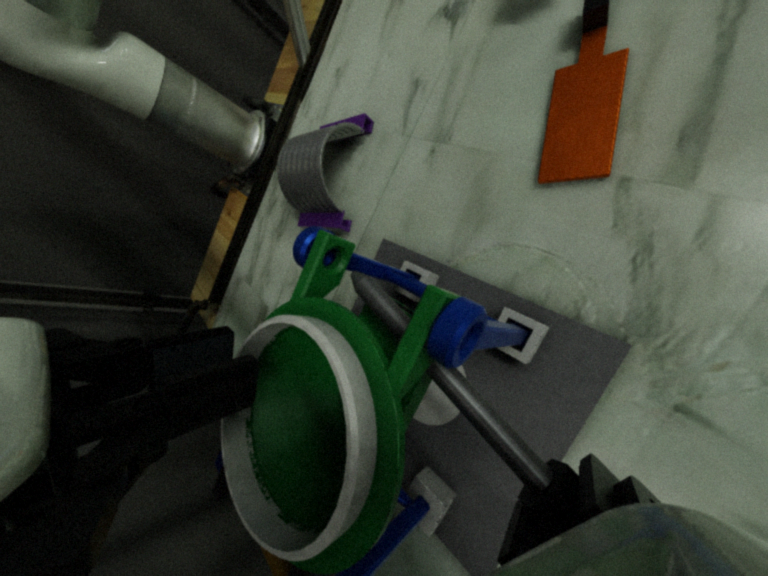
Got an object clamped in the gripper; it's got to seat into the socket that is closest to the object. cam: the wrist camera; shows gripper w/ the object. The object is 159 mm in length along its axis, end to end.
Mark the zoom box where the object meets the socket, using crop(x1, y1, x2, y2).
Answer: crop(290, 230, 400, 340)
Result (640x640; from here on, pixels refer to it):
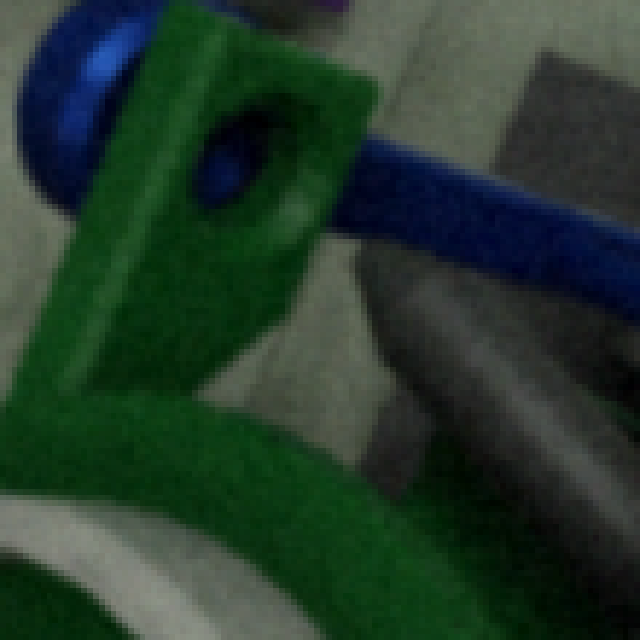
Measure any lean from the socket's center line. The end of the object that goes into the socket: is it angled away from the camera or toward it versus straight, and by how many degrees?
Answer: Toward the camera, 13.3°
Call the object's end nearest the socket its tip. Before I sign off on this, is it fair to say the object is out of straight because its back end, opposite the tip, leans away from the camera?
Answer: Yes
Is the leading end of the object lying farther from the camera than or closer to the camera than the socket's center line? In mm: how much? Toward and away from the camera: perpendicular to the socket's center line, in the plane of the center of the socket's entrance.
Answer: farther, 6 mm
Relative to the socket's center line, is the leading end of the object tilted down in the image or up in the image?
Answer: up
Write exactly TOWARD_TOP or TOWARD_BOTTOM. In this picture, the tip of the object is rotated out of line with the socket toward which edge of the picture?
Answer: TOWARD_TOP
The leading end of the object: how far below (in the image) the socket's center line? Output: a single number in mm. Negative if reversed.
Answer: 1
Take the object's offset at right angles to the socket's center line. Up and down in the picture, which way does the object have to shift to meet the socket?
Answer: Up
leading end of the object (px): (367, 250)
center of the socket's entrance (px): (262, 177)
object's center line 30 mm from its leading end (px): (564, 468)
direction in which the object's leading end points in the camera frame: [-0.64, -0.68, 0.37]
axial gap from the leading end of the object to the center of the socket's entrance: 12 mm
